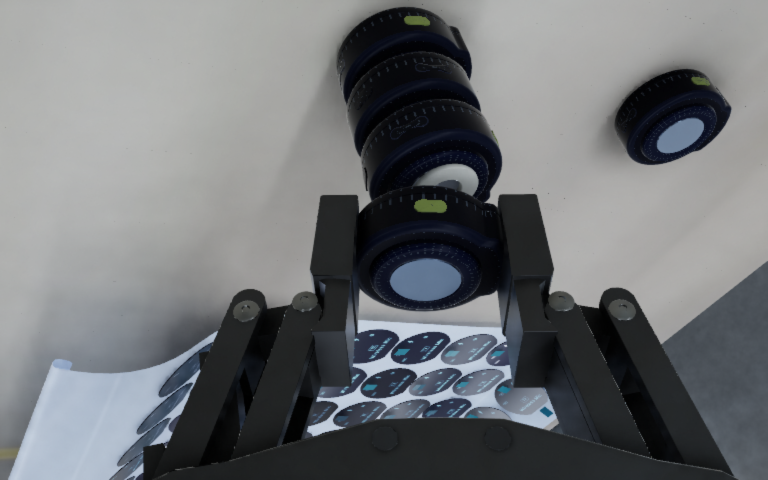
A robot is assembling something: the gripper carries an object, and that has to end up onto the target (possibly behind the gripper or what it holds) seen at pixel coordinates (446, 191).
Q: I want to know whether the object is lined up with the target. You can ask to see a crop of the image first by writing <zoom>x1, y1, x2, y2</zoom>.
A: <zoom>320, 90, 530, 300</zoom>
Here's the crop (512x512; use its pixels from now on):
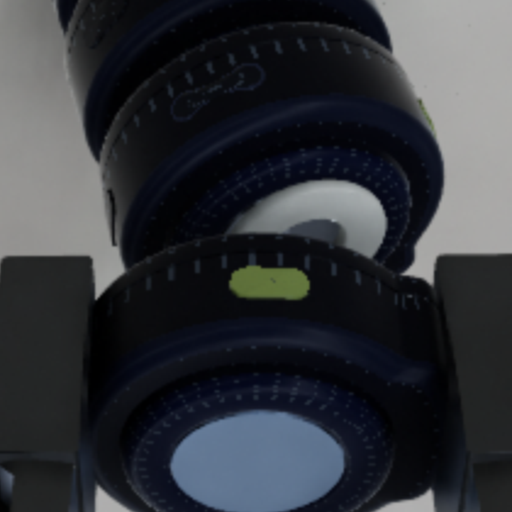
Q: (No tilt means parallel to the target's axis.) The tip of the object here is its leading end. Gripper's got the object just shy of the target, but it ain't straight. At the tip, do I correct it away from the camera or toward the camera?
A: Toward
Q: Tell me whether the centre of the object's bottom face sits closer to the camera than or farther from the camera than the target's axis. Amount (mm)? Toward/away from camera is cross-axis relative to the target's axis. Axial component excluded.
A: farther, 0.9 mm
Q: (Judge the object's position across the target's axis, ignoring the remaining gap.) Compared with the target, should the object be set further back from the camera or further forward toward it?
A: Further forward
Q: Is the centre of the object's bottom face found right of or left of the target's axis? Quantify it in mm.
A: left, 6.3 mm
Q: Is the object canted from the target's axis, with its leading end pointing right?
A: yes
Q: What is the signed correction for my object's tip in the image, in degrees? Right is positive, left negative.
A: -12.8°
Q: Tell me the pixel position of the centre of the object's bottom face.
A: x=264, y=347
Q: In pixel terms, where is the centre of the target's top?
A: x=308, y=248
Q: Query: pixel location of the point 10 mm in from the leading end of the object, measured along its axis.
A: x=268, y=444
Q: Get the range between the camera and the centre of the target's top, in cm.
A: 15.6 cm
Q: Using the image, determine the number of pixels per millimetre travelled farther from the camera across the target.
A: 7.0
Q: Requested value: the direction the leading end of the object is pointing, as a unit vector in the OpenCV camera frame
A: [0.01, -0.78, 0.62]
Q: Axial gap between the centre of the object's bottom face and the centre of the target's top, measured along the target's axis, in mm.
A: 7.5 mm
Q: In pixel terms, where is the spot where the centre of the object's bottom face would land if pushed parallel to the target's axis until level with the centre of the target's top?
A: x=241, y=279
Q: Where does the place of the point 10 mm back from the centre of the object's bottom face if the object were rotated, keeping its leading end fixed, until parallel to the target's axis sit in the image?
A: x=298, y=444
